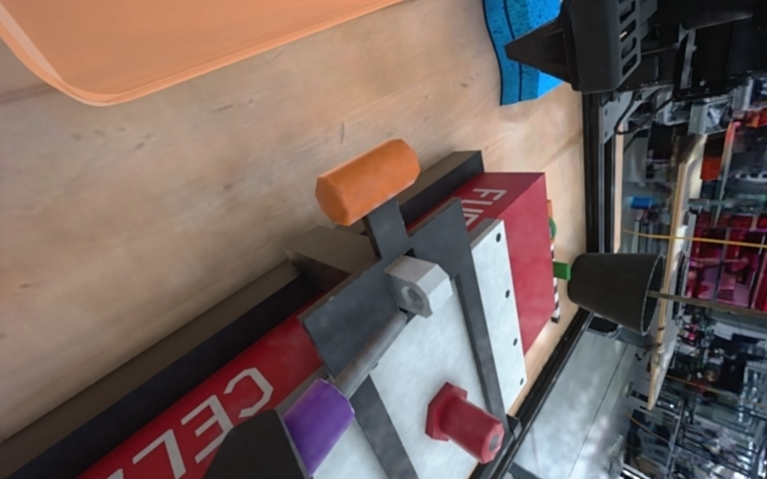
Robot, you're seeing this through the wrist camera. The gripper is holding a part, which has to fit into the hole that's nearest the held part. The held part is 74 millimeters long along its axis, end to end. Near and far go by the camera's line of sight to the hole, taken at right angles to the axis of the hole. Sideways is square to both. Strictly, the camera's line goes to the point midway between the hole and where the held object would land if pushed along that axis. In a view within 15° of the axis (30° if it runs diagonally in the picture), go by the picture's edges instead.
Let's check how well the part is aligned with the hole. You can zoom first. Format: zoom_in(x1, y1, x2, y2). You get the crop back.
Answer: zoom_in(340, 250, 490, 400)
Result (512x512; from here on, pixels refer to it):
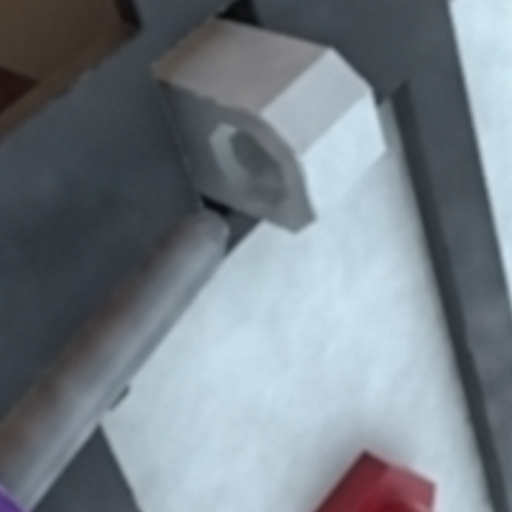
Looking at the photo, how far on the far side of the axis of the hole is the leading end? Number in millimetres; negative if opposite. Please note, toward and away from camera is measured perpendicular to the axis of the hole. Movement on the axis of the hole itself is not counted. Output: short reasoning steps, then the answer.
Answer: Leading end at (216, 220), hole at (249, 166)
Gap along the axis ≈ 7.1 mm
Pushed straight in, it lands at (263, 176)
Its miss has a component of 3.1 px toward the camera
Scale that way ≈ 4.62 px/mm
Offset = 3.1 / 4.62 = 0.7 mm
Answer: -0.7
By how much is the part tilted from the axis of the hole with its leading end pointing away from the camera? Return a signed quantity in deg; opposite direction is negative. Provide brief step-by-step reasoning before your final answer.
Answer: If it were straight, the part would be seen about 65° from end-on
It's seen about 57° from end-on
Its rear end leans 65 - 57 = 8° toward the camera, so its leading end points away from the camera
Answer: 8
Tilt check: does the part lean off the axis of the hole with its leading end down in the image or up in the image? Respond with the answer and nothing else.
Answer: up
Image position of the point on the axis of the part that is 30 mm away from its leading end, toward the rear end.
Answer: (18, 461)
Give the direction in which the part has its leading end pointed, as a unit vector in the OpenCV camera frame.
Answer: [0.58, -0.51, 0.64]
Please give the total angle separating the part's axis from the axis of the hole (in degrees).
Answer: 10°
